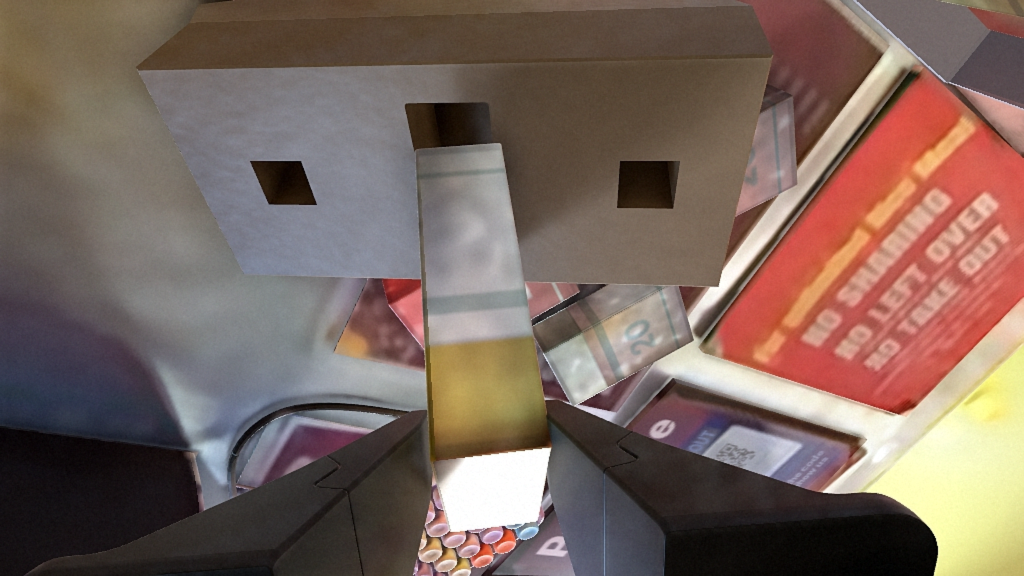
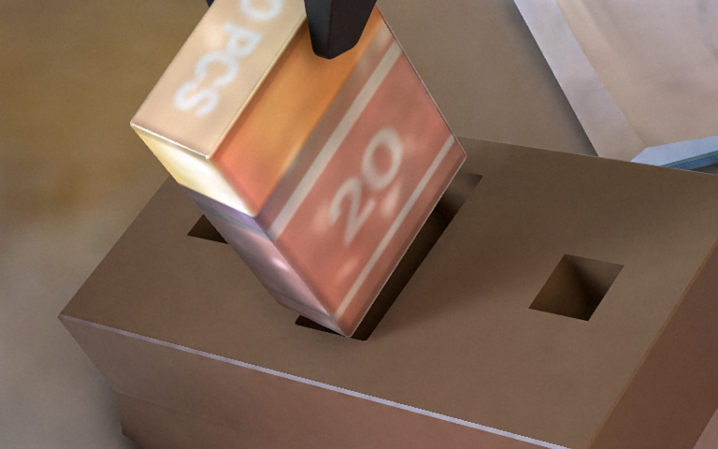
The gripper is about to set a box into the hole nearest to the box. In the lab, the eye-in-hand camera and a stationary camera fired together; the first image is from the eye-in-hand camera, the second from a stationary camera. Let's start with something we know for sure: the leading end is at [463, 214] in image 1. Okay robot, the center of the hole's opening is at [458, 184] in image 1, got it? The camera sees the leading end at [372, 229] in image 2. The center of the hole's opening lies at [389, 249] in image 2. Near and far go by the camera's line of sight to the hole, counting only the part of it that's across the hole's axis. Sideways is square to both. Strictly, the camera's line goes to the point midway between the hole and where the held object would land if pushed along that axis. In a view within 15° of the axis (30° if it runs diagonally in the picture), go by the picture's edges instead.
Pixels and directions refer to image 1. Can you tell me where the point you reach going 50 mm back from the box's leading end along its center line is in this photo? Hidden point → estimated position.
[478, 358]
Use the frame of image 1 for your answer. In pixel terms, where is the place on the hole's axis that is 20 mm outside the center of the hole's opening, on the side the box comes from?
[447, 224]
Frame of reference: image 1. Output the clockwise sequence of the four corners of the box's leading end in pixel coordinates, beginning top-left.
[414, 148], [501, 142], [501, 265], [432, 271]
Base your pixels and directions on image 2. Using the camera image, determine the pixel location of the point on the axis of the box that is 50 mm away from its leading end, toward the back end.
[298, 123]
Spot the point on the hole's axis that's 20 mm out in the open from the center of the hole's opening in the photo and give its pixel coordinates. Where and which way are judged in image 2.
[355, 194]
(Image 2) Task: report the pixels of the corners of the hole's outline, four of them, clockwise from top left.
[410, 163], [483, 175], [366, 341], [293, 324]
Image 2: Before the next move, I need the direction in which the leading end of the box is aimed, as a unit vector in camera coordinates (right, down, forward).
[0.34, 0.48, 0.81]
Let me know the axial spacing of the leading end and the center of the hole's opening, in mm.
11.2 mm
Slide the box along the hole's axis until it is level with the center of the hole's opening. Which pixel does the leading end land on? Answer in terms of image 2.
[391, 259]
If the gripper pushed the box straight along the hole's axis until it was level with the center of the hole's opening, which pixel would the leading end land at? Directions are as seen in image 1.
[468, 192]
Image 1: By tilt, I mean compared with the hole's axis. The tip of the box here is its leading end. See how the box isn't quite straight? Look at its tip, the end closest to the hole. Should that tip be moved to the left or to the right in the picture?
Right
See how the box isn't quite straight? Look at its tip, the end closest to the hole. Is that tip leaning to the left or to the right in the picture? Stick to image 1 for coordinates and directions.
Left
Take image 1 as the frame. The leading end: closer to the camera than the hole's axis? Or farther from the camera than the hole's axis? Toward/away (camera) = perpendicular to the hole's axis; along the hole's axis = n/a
Farther
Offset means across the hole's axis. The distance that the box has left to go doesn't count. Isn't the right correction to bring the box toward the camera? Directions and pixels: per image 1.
Yes
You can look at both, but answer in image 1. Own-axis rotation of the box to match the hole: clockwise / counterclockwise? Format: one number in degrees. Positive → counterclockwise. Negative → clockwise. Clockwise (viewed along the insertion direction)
4.9
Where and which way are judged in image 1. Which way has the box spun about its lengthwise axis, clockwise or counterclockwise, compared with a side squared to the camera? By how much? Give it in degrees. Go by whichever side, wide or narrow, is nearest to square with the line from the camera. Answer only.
Clockwise, 1.3°
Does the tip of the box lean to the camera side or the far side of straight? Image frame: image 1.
It leans to the camera side, by 6.0°.
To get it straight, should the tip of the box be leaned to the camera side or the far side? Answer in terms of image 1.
Lean it 6.0° to the far side.
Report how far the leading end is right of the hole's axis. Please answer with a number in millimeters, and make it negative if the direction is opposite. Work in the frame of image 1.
3.7
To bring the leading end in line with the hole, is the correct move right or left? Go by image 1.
Left
